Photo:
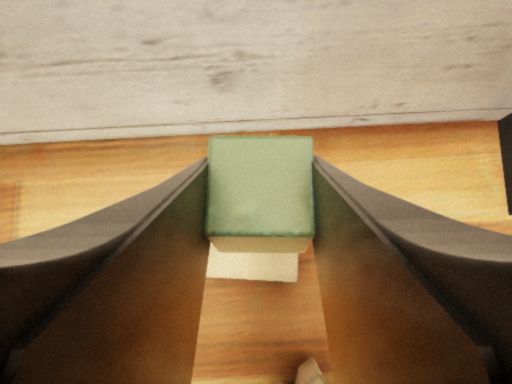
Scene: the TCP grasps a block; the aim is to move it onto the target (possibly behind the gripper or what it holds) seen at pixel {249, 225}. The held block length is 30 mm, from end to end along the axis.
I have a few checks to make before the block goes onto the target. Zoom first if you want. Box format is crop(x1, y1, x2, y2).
crop(130, 100, 340, 310)
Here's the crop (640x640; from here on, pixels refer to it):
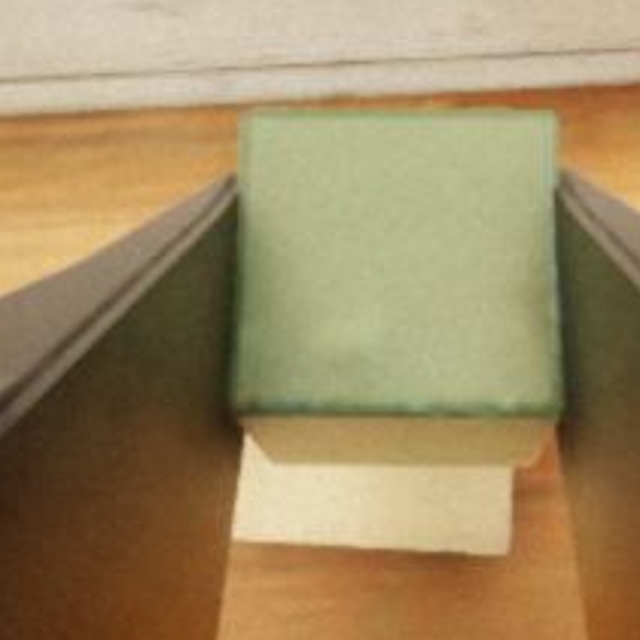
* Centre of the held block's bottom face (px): [403, 337]
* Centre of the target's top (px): [365, 383]
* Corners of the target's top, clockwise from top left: [224, 222], [523, 234], [514, 554], [200, 538]
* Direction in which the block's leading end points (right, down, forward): [0.03, 0.29, 0.96]
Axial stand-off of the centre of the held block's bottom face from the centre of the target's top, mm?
Can't tell exactly when looking along the axis: about 21 to 38 mm. A side view would help.
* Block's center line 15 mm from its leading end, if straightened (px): [402, 318]
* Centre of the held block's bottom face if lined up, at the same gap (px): [354, 359]
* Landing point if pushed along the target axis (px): [404, 366]
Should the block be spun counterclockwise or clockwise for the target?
Clockwise
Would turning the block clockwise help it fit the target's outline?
Yes.
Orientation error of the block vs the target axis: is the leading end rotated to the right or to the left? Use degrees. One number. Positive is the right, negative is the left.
1
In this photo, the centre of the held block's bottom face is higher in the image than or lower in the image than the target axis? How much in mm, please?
Higher, 2 mm
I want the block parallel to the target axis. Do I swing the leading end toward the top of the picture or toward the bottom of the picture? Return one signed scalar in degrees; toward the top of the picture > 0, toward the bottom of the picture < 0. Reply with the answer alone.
7
